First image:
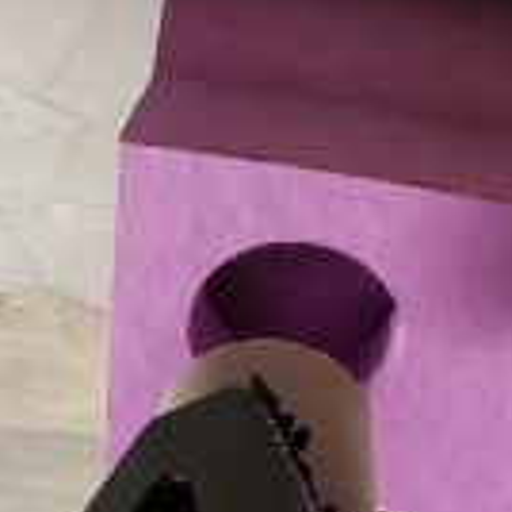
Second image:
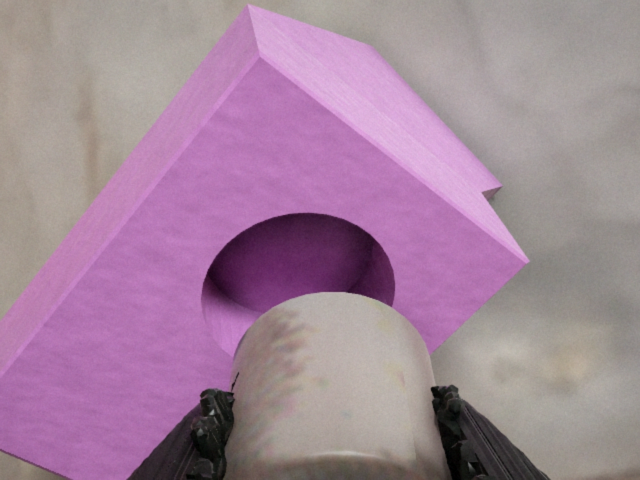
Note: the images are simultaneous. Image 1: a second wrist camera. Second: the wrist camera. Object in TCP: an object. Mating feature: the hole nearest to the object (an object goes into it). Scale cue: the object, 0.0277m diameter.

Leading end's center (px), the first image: (265, 418)
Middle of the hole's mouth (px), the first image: (294, 338)
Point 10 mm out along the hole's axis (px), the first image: (290, 377)
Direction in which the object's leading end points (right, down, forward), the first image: [0.04, -0.71, 0.70]
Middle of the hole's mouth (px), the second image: (299, 298)
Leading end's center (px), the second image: (331, 370)
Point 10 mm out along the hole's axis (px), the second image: (307, 335)
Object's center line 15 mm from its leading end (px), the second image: (333, 449)
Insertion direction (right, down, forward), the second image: [-0.14, -0.51, 0.85]
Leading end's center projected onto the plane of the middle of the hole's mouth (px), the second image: (311, 288)
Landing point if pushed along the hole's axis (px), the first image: (277, 333)
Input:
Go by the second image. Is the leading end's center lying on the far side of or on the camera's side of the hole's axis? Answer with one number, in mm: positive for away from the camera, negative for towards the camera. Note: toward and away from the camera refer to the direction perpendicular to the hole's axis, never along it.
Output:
-1
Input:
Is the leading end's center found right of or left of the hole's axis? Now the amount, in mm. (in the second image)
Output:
Right, 2 mm
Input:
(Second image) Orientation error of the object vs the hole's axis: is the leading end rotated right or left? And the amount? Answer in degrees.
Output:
Right, 7.5°
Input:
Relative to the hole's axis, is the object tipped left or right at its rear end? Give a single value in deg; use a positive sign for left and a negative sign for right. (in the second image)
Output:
7.5
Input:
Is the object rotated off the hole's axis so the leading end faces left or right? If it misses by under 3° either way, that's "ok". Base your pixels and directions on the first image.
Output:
Left
